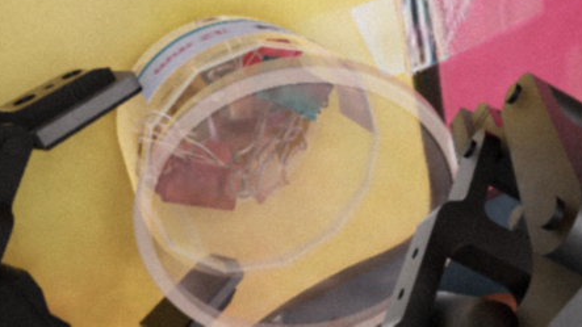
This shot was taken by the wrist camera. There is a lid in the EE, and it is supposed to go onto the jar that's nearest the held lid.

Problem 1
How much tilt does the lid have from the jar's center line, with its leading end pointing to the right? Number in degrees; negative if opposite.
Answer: 21

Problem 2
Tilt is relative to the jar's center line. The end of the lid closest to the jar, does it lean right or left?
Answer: It leans right.

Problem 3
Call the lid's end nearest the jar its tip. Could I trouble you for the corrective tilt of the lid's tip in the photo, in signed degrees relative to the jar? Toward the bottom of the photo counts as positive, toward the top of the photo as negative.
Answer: +4°

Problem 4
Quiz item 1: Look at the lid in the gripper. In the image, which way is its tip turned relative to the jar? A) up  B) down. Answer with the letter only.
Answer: A

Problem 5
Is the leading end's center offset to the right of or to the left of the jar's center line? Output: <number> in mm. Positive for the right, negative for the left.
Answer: -1

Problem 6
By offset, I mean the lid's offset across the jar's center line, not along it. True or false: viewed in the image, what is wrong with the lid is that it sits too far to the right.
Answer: False

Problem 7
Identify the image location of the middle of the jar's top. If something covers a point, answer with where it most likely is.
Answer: (274, 161)

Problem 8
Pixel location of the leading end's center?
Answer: (310, 203)

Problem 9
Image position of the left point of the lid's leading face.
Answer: (142, 217)

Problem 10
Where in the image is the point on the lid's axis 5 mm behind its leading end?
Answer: (311, 212)

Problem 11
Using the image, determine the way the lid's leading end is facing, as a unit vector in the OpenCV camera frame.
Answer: [-0.21, -0.36, 0.91]

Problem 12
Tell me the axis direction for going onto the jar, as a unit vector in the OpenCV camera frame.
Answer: [-0.55, -0.25, 0.80]

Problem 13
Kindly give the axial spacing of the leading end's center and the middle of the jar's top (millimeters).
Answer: 37
